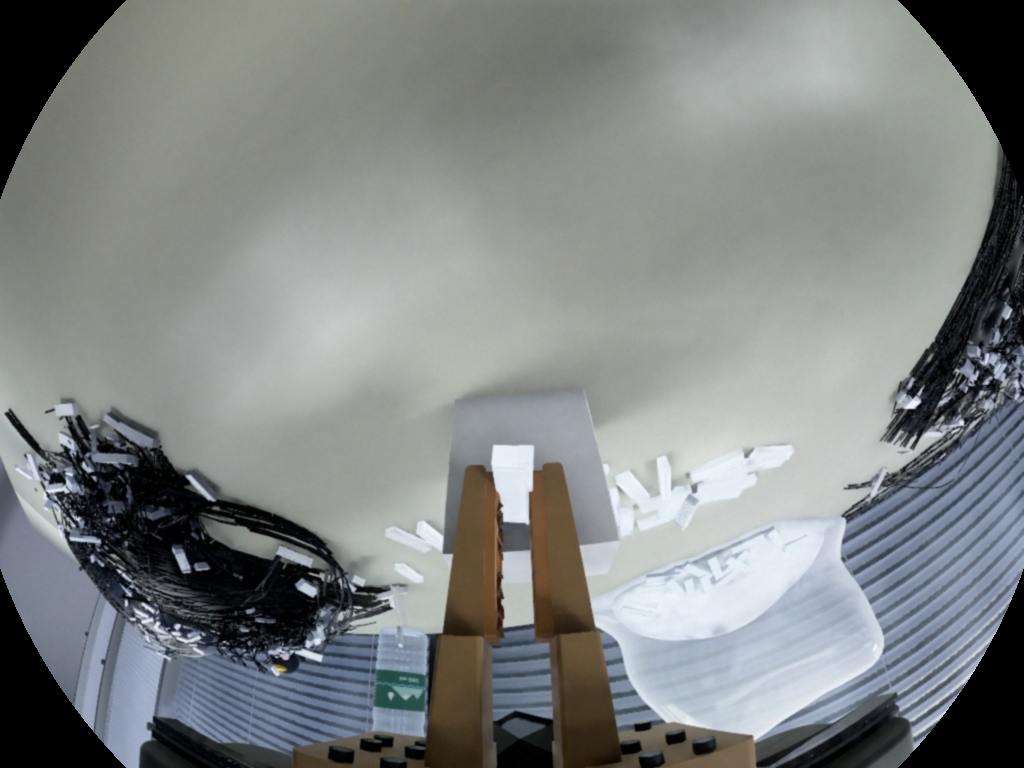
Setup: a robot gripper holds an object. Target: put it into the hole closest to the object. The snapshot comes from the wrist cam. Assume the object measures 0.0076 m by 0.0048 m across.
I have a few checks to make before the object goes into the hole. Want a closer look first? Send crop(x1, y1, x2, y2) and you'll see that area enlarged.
crop(450, 410, 600, 560)
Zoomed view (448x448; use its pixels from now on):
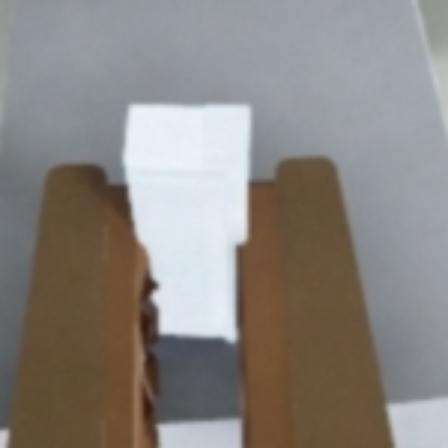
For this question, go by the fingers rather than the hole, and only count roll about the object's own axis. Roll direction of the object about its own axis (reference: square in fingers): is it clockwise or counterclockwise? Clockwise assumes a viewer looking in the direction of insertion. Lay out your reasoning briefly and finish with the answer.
Across its leading end, its midline runs from (154, 312) to (244, 316)
Square in the fingers, that would run from (154, 316) to (244, 313)
So it's rolled about 5° clockwise
=> clockwise
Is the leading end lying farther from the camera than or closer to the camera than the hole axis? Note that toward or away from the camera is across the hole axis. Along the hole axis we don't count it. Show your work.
Leading end at (199, 314), hole at (179, 325)
Gap along the axis ≈ 7.7 mm
Pushed straight in, it lands at (204, 354)
Its miss has a component of 32.7 px closer to the camera
Scale that way ≈ 9.53 px/mm
Offset = 32.7 / 9.53 = 3.4 mm
=> closer
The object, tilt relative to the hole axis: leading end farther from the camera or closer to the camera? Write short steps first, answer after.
Leading end at (199, 314)
30 mm back along its center line: (187, 144)
If it were straight, that would be at (171, 91)
The difference has a component of 52.1 px closer to the camera
At about 12.36 px/mm, that's 52.1 / 12.36 = 4.2 mm
Its tail end leans asin(4.2 / 30) = 8° that way, so its leading end points farther from the camera
=> farther
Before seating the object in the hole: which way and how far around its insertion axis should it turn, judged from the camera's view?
counterclockwise 7°
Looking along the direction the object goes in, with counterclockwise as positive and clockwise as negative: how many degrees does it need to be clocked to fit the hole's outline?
7°
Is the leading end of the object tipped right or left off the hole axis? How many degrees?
1 degree left
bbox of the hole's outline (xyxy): [126, 288, 235, 361]
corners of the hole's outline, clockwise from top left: (126, 295), (230, 288), (235, 354), (126, 361)
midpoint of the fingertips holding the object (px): (193, 218)
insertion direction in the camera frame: [0.07, 0.75, 0.66]
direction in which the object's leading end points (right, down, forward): [0.03, 0.65, 0.76]
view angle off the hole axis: 28 degrees
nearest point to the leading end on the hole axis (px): (173, 283)
